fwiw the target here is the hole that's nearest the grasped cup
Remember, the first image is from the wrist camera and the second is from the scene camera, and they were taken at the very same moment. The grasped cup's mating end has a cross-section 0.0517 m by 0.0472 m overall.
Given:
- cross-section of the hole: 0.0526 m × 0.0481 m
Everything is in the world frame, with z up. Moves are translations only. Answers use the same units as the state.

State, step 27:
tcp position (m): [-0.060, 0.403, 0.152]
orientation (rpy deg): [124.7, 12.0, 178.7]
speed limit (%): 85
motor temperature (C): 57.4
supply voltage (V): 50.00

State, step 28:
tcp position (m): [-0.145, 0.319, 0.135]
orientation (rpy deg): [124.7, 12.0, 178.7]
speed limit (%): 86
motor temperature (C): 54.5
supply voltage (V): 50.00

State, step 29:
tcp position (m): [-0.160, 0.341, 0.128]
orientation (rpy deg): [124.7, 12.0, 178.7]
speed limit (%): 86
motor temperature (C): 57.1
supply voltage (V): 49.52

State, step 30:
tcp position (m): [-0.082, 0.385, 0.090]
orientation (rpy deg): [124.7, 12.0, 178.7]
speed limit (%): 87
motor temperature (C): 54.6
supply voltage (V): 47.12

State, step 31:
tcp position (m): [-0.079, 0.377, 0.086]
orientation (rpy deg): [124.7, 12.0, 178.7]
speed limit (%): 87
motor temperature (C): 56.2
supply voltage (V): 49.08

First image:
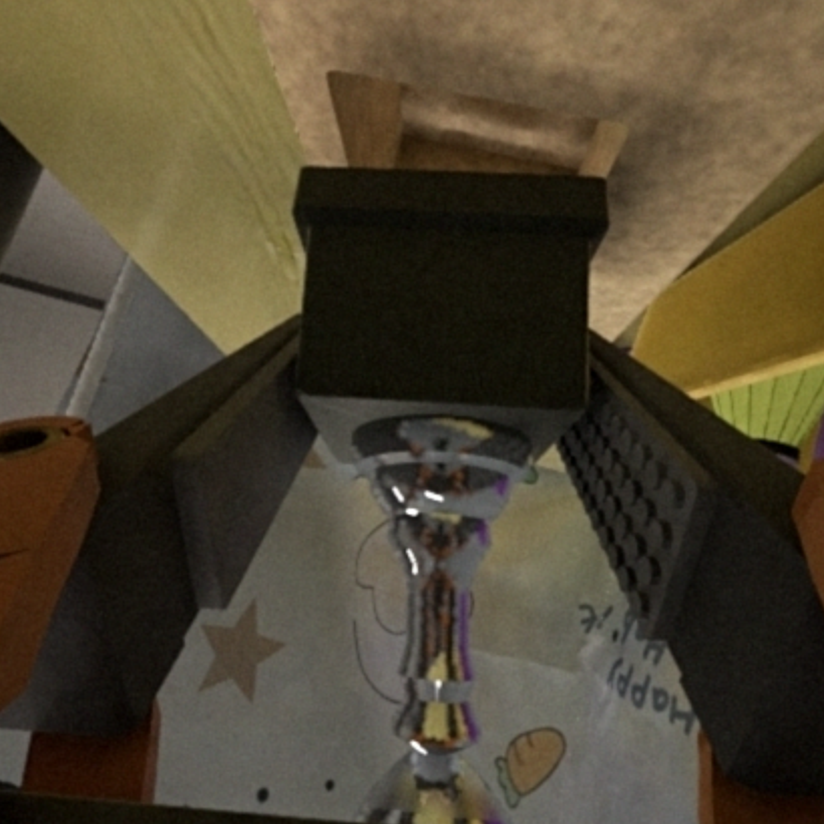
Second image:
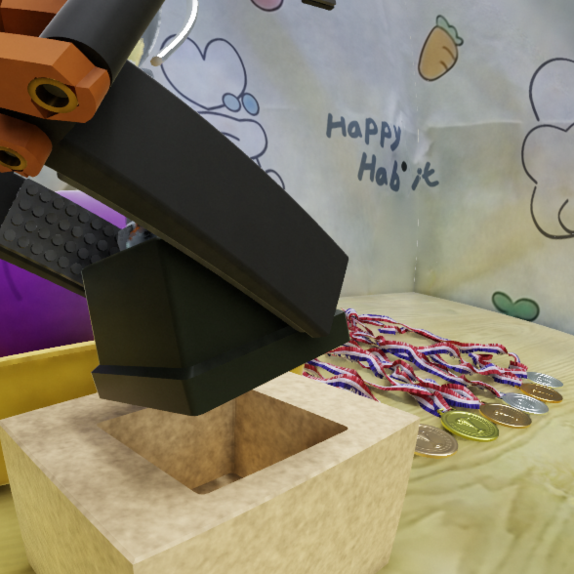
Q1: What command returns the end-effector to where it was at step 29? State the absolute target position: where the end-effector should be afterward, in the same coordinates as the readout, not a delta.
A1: [-0.160, 0.341, 0.128]
